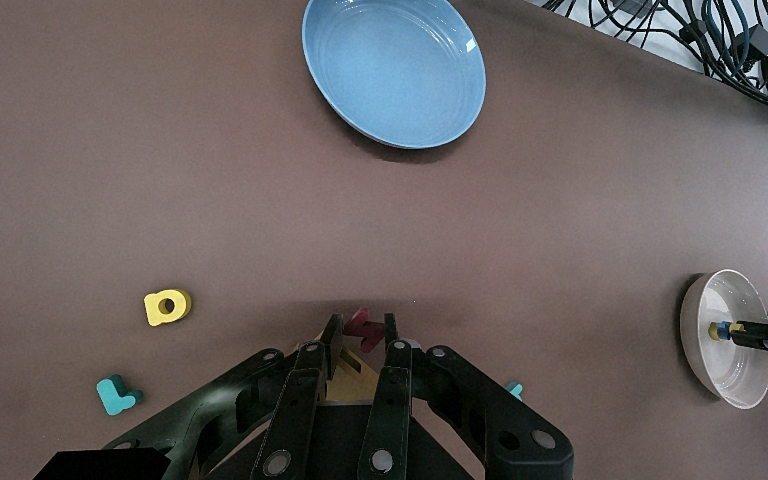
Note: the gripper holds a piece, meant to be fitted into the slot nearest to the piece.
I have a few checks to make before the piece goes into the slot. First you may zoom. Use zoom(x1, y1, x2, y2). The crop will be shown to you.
zoom(290, 300, 390, 400)
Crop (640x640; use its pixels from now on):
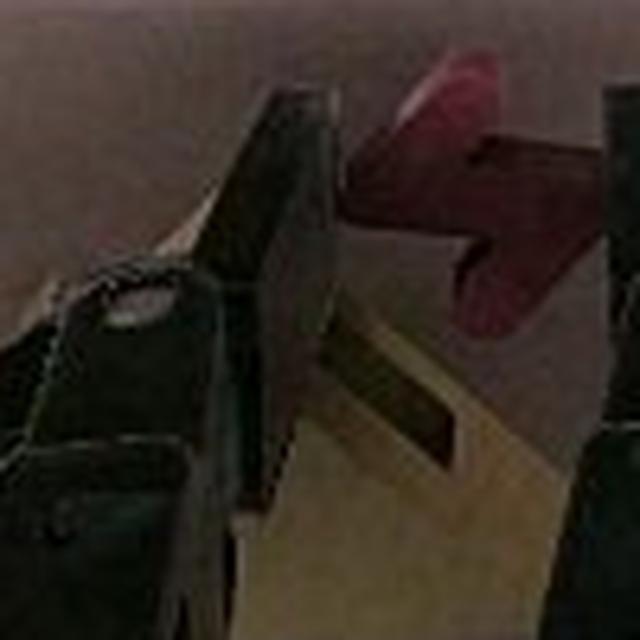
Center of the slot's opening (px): [369, 372]
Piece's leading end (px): [409, 265]
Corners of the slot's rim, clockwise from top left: [291, 274], [456, 414], [450, 475], [275, 328]
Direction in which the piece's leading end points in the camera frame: [-0.68, 0.73, 0.05]
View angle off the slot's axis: 60°
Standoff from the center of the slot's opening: 11.0 mm
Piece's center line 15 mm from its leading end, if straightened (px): [504, 171]
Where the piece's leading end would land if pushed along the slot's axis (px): [340, 332]

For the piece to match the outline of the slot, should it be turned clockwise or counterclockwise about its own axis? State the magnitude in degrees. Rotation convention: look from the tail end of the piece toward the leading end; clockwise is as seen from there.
4° counterclockwise

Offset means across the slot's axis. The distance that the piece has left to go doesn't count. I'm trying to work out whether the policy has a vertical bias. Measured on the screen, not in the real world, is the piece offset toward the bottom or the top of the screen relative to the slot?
Top

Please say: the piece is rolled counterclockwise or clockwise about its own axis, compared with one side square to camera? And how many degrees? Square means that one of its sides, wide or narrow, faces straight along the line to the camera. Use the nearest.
15° counterclockwise

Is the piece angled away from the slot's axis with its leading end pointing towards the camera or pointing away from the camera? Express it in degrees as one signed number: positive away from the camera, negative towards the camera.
-2
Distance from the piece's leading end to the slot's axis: 5.2 mm
